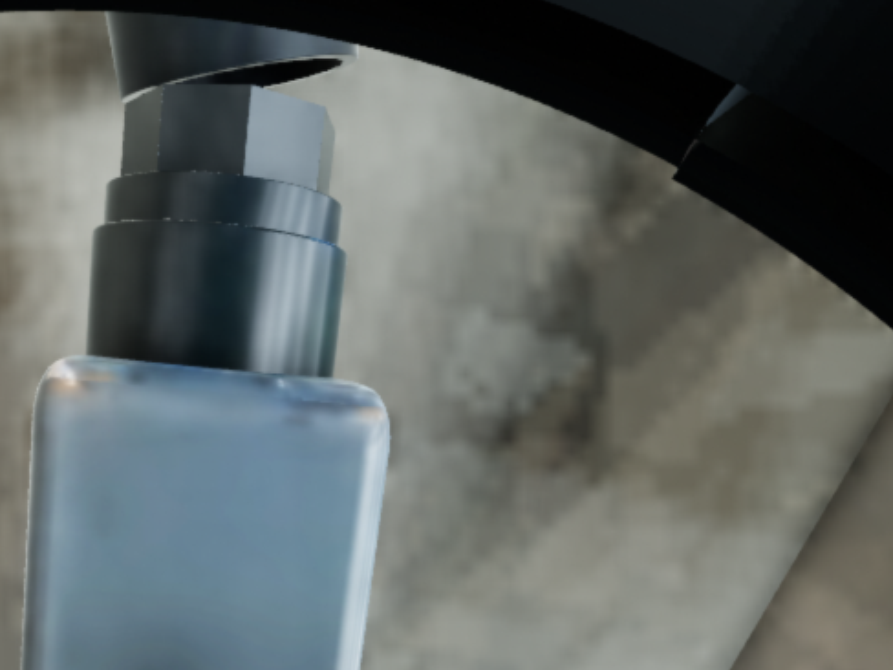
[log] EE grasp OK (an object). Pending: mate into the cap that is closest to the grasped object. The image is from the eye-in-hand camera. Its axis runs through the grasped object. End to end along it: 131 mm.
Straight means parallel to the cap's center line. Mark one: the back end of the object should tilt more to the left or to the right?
right
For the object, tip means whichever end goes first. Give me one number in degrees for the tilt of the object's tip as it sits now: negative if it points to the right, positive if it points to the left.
-13°
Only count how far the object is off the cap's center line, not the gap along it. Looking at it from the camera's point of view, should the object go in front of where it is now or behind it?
behind
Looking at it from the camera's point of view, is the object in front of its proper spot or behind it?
front
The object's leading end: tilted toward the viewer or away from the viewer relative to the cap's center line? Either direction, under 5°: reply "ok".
Away
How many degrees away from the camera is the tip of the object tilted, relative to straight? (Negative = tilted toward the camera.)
12°
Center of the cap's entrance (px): (238, 81)
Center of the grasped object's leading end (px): (232, 118)
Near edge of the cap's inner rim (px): (237, 68)
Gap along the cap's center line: 4.7 mm
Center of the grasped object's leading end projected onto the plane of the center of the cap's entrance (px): (226, 73)
